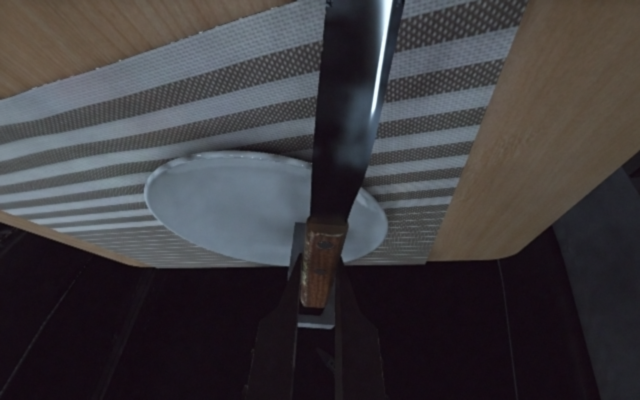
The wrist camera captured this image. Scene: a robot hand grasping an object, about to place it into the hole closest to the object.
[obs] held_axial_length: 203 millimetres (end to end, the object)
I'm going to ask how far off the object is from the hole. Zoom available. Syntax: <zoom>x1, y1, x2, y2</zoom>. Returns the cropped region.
<zoom>270, 240, 370, 340</zoom>
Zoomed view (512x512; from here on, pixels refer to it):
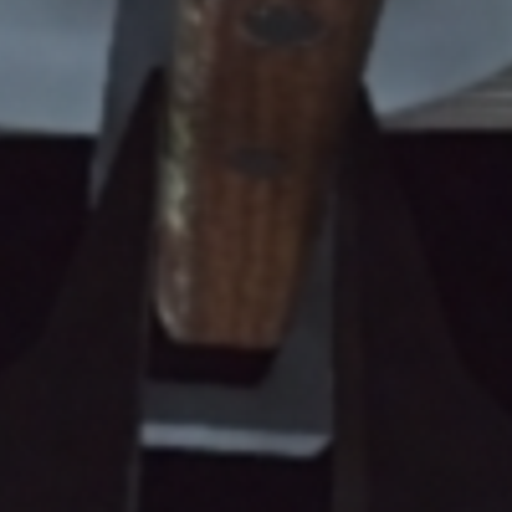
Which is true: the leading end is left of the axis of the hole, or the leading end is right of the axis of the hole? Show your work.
Leading end at (228, 299), hole at (203, 321)
Gap along the axis ≈ 23.3 mm
Pushed straight in, it lands at (224, 327)
Its miss has a component of 21.9 px right
Scale that way ≈ 6.58 px/mm
Offset = 21.9 / 6.58 = 3.3 mm
=> right
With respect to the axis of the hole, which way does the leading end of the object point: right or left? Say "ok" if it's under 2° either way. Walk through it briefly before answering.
Leading end at (228, 299)
50 mm back along its center line: (252, 161)
If it were straight, that would be at (241, 210)
The difference has a component of 10.8 px right
At about 9.89 px/mm, that's 10.8 / 9.89 = 1.1 mm
Its rear end leans asin(1.1 / 50) = 1° that way, so its leading end points left
=> ok
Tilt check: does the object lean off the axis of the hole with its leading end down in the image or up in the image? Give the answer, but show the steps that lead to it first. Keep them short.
Leading end at (228, 299)
50 mm back along its center line: (252, 161)
If it were straight, that would be at (241, 210)
The difference has a component of 50.0 px up in the image
At about 10.11 px/mm, that's 50.0 / 10.11 = 4.9 mm
Its rear end leans asin(4.9 / 50) = 6° that way, so its leading end points down in the image
=> down
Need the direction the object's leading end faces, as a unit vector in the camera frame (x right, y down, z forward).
[-0.07, 0.62, 0.78]
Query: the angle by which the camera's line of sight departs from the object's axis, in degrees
15
